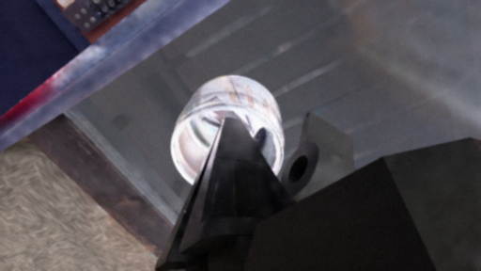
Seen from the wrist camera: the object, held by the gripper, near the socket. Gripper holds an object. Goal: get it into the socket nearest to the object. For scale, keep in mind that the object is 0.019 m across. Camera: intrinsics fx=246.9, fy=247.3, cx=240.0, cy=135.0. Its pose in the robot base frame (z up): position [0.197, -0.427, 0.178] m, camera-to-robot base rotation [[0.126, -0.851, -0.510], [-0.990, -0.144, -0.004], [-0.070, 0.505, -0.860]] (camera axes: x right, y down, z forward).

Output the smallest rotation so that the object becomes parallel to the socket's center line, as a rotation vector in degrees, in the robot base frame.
[-6, 3, -3]

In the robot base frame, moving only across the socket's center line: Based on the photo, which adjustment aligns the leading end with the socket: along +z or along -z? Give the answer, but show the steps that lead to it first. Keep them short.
Move down in the image ≈ 3.3 mm, along [-0.81, 0.35, 0.47]
Move farther from the camera ≈ 8.7 mm, along [-0.43, 0.19, -0.88]
z: 3.3 × 0.47 + 8.7 × -0.88 = -6.1 mm
Final answer: -z

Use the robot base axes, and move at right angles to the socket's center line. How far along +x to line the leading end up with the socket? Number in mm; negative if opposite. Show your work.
Move down in the image ≈ 3.3 mm, along [-0.81, 0.35, 0.47]
Move farther from the camera ≈ 8.7 mm, along [-0.43, 0.19, -0.88]
x: 3.3 × -0.81 + 8.7 × -0.43 = -6.4 mm
Final answer: -6.4

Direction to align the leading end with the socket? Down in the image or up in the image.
down

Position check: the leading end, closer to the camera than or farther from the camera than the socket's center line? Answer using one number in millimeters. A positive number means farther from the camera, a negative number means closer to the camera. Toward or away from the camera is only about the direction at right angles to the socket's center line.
-8.7

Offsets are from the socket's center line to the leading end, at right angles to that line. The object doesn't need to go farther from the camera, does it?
Yes, it does.

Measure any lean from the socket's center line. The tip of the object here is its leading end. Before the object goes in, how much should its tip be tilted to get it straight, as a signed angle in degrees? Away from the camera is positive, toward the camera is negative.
-5°

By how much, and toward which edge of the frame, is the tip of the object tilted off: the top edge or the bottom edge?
6° toward the top edge

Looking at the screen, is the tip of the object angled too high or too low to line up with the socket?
Too high
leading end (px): (264, 144)
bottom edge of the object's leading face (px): (258, 159)
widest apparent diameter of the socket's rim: 30 px
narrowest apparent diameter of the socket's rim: 14 px
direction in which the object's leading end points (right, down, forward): [0.88, 0.37, 0.29]
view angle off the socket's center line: 63 degrees

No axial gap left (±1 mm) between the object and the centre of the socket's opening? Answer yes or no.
no
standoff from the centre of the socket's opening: 30.2 mm
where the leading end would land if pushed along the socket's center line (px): (306, 167)
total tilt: 7 degrees
